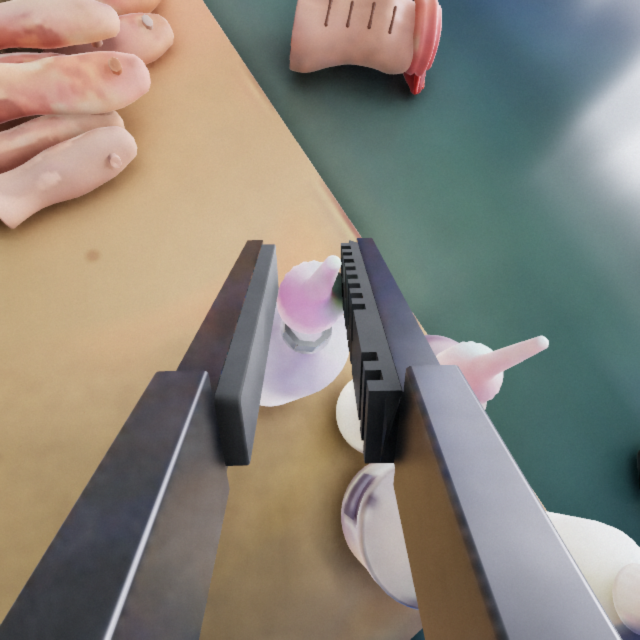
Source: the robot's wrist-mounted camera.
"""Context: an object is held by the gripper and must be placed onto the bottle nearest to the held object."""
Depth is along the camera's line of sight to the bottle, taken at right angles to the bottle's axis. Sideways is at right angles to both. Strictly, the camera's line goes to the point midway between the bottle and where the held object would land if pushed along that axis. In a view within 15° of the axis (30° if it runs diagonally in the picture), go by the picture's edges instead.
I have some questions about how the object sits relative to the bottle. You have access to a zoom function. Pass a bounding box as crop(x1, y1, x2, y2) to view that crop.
crop(250, 200, 450, 400)
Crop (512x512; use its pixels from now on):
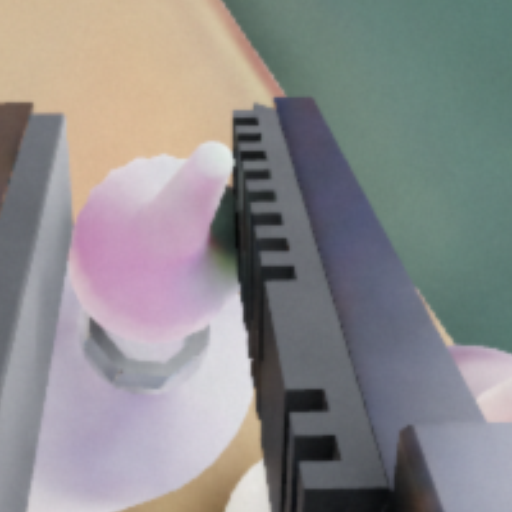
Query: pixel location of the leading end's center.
(150, 262)
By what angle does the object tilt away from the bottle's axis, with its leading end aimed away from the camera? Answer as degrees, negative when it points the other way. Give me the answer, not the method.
7
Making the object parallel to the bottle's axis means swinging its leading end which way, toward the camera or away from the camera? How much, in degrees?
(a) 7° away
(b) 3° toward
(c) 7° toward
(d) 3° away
c
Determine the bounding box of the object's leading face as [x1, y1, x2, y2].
[67, 181, 232, 345]
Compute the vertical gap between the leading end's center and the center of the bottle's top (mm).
2
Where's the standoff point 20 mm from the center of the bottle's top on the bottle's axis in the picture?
(181, 250)
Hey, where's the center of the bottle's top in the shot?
(149, 316)
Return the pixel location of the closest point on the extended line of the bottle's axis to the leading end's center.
(152, 310)
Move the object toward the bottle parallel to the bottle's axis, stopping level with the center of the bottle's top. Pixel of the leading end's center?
(147, 269)
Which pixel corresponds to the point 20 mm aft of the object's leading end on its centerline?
(177, 212)
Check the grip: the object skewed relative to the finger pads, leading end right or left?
left
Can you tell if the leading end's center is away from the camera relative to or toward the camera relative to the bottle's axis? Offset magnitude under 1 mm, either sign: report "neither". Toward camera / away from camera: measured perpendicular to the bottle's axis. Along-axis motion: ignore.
away
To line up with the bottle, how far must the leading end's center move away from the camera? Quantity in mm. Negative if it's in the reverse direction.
-4
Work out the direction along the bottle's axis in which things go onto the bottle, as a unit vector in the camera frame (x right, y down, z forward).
[-0.16, 0.28, 0.95]
